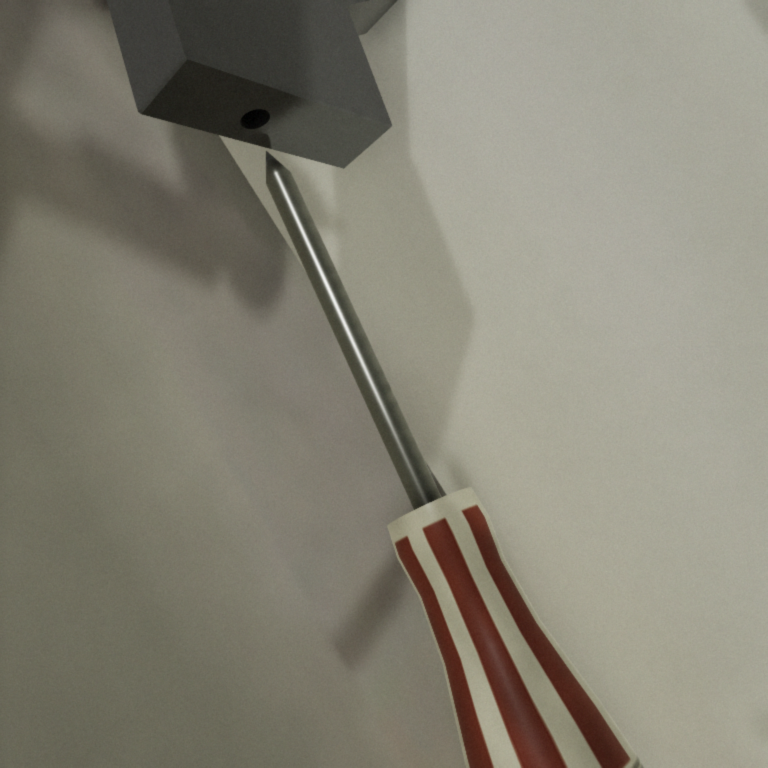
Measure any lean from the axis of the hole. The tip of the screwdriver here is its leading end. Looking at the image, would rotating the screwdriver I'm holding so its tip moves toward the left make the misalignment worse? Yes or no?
Yes

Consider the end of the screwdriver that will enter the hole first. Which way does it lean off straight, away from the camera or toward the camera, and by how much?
Toward the camera, 4°
